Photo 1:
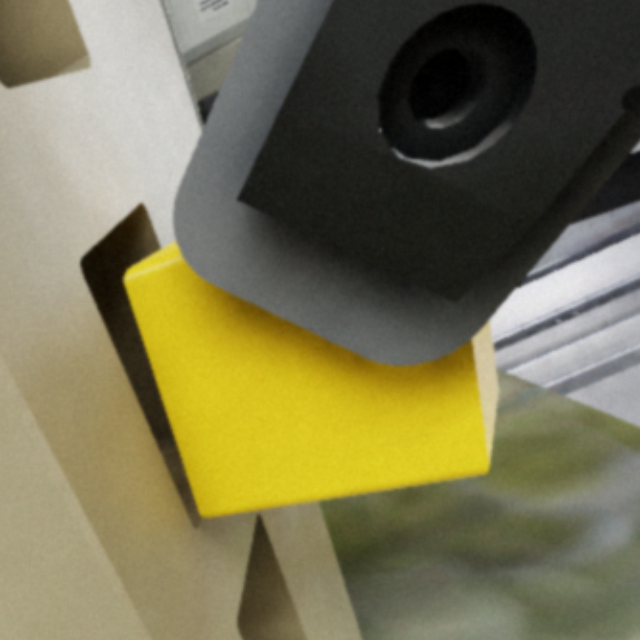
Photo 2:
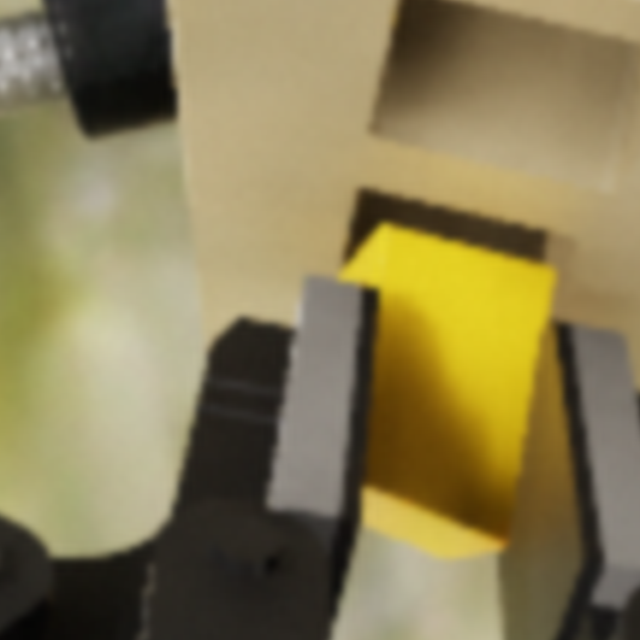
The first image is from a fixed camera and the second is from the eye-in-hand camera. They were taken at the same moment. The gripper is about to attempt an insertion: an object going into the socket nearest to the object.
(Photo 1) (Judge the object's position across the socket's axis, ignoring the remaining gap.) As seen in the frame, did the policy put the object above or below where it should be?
Below
